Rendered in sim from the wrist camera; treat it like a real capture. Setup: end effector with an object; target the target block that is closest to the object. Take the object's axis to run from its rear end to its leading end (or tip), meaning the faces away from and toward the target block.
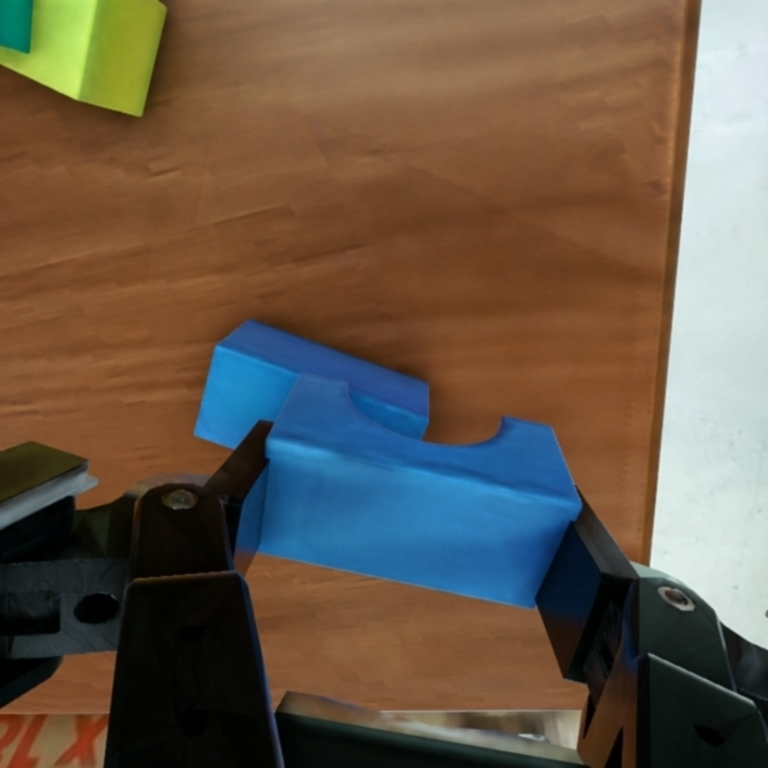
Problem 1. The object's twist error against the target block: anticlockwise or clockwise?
The twist error is anticlockwise.
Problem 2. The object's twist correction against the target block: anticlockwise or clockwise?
The twist correction is clockwise.
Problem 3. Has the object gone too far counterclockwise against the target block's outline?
Yes
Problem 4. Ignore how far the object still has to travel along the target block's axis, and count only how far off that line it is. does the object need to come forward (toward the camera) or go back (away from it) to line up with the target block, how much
back, 8.6 mm
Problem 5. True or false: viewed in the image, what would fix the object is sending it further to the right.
False
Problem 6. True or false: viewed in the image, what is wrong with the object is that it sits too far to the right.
True
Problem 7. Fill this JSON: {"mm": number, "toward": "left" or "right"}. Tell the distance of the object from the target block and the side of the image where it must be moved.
{"mm": 27.6, "toward": "left"}
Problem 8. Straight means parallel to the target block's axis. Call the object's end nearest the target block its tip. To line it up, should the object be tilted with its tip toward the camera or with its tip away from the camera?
Tilt it 5.0° with its tip away from the camera.
